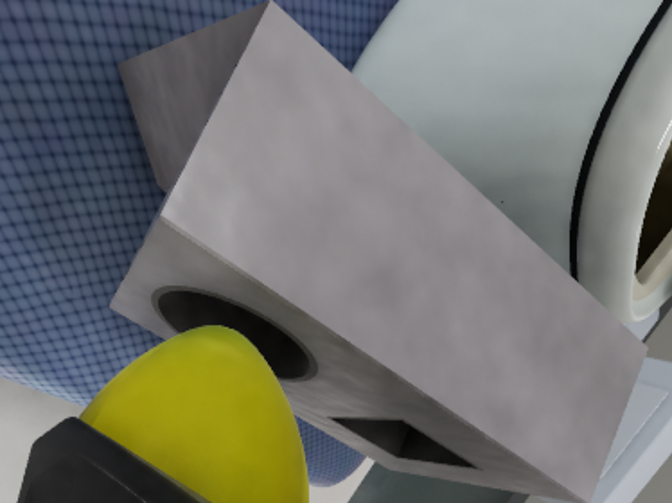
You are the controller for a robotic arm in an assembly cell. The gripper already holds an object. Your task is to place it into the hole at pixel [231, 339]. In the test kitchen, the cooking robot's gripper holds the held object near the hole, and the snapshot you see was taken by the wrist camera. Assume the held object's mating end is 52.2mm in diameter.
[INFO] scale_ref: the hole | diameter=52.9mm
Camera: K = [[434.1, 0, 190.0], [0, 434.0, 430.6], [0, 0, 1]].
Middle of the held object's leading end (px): (224, 332)
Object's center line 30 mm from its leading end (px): (192, 447)
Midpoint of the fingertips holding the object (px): (149, 471)
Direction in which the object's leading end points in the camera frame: [0.27, -0.93, 0.25]
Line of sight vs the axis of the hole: 72 deg
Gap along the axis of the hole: 10.3 mm
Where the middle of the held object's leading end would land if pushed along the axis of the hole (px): (242, 296)
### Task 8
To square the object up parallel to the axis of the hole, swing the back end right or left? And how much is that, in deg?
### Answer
Left, 9 deg
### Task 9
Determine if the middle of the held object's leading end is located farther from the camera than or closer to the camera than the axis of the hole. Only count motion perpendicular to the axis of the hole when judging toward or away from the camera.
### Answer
Closer
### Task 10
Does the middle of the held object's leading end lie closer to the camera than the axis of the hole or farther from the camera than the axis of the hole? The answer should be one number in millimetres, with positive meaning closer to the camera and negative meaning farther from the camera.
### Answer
+33.0
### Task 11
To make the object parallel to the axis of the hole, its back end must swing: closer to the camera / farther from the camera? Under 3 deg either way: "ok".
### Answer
Farther
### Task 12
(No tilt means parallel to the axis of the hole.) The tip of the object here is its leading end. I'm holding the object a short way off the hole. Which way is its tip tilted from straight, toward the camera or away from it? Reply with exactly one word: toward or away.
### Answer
away
